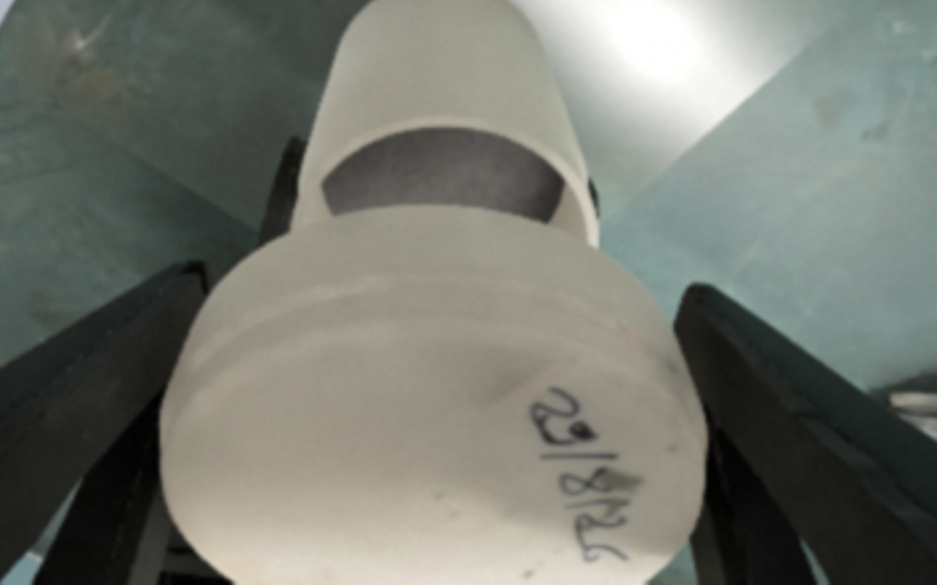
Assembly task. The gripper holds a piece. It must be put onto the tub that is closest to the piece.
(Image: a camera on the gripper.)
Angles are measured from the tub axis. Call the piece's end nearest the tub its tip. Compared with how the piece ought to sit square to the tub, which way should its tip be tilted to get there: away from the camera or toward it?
Away from the camera

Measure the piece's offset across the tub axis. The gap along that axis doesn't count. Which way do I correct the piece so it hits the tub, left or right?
right

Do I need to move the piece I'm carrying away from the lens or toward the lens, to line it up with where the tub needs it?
I need to move it away from the lens.

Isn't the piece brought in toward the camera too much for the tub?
Yes
